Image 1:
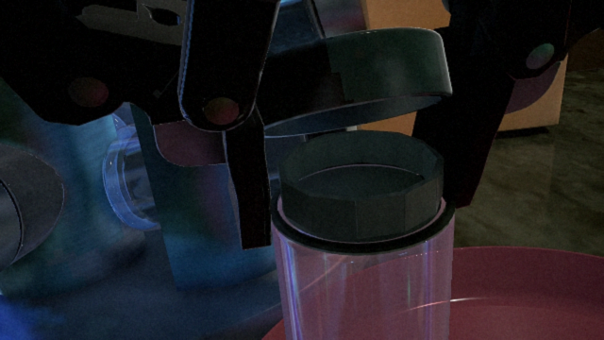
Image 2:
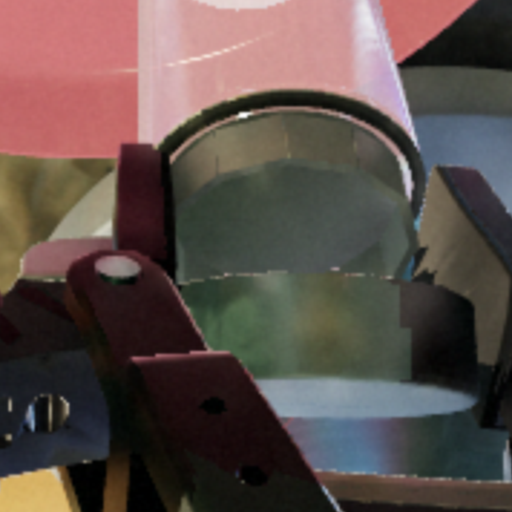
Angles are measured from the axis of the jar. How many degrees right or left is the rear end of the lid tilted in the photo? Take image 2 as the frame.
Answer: 7° left.
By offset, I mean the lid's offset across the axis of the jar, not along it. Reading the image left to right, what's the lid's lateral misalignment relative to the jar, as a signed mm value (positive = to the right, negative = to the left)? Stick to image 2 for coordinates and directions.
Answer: +1.9 mm
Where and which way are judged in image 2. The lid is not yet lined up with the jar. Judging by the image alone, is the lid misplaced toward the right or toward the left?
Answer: Toward the right
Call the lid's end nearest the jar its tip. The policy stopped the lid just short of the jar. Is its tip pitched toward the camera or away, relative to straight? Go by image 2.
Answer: Its tip is pitched toward the camera.
